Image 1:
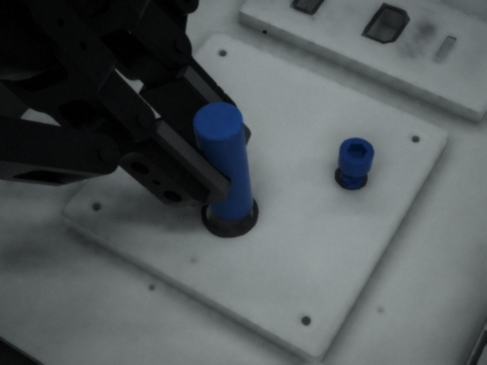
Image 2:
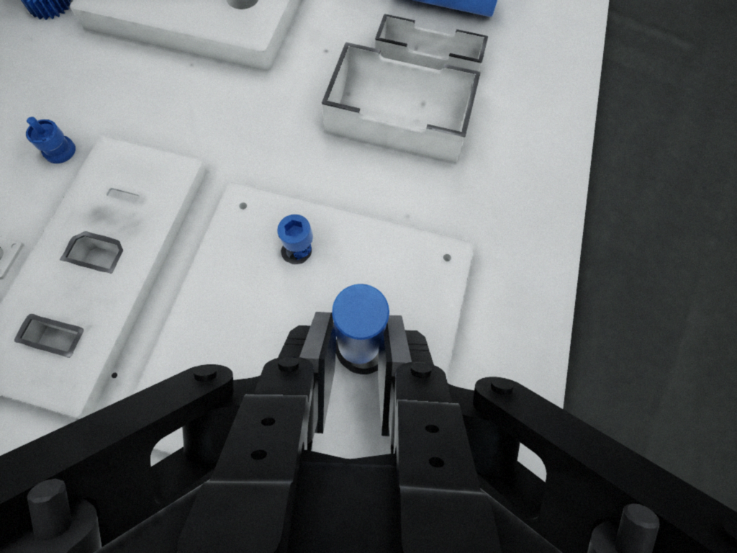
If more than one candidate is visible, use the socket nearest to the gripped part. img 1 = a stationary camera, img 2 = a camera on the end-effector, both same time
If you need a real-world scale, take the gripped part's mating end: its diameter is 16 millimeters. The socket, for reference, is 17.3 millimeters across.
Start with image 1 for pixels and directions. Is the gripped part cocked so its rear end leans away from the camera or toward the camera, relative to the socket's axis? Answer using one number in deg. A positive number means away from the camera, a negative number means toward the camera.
1
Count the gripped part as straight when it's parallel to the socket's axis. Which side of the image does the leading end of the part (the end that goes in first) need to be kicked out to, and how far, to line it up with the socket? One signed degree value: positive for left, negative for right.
4°
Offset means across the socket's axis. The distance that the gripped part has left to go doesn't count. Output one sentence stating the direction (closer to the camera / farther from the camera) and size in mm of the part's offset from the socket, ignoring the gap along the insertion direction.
The part is 1.8 mm farther from the camera.
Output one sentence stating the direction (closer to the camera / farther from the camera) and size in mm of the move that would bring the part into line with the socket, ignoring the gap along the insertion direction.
Move it 1.8 mm closer to the camera.
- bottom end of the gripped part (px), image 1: x=231, y=204
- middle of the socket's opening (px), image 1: x=229, y=212
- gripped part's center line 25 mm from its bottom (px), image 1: x=225, y=165
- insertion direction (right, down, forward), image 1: [0.01, 0.55, 0.84]
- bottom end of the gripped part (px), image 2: x=359, y=343
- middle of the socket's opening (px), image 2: x=364, y=345
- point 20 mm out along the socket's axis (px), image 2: x=365, y=332
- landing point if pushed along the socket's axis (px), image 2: x=359, y=345
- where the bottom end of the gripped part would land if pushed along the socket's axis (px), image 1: x=232, y=208
